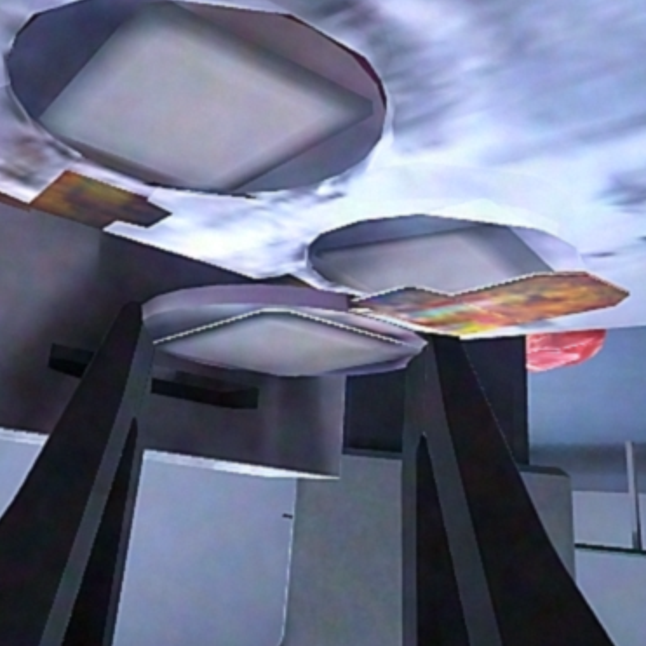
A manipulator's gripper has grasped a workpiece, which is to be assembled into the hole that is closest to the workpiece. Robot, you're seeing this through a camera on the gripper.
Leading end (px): (206, 356)
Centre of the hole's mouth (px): (162, 381)
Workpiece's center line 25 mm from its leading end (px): (298, 338)
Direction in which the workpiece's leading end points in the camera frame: [-0.56, 0.24, 0.80]
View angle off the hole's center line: 29°
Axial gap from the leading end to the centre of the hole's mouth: 1.7 mm
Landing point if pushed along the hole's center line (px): (201, 357)
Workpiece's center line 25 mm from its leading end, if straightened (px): (303, 338)
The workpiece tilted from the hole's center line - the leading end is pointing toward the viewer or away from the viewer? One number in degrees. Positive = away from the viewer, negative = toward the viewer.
2
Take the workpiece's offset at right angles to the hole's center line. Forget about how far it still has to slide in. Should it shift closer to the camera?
Yes
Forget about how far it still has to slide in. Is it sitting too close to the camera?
No
